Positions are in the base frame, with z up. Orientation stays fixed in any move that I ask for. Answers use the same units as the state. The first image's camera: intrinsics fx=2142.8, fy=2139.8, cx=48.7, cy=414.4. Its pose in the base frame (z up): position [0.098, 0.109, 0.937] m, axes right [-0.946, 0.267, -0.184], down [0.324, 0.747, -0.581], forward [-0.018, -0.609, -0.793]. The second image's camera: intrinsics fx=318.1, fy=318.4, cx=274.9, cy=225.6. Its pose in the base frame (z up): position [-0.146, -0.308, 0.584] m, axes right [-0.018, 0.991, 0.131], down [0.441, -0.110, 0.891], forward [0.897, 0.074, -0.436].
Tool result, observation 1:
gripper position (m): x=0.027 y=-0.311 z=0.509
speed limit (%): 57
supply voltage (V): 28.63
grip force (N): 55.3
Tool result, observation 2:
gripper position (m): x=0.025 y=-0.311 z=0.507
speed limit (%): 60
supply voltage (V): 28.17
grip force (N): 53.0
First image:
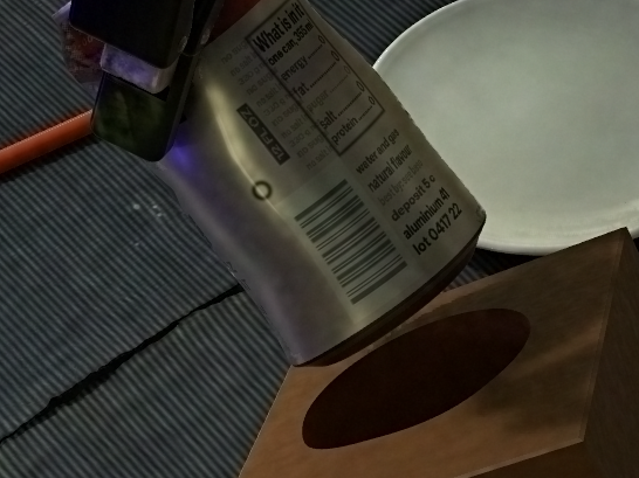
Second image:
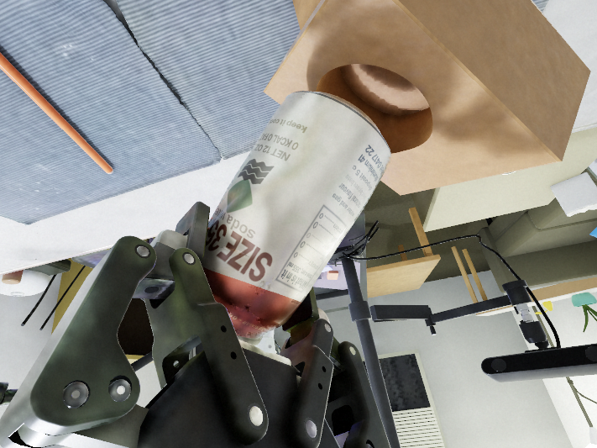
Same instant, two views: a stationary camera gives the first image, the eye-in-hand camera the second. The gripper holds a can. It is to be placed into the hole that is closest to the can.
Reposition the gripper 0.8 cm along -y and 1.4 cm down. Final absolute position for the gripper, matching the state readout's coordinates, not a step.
x=0.025 y=-0.319 z=0.493
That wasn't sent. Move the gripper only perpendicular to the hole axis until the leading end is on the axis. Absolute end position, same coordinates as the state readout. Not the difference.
x=0.032 y=-0.302 z=0.512
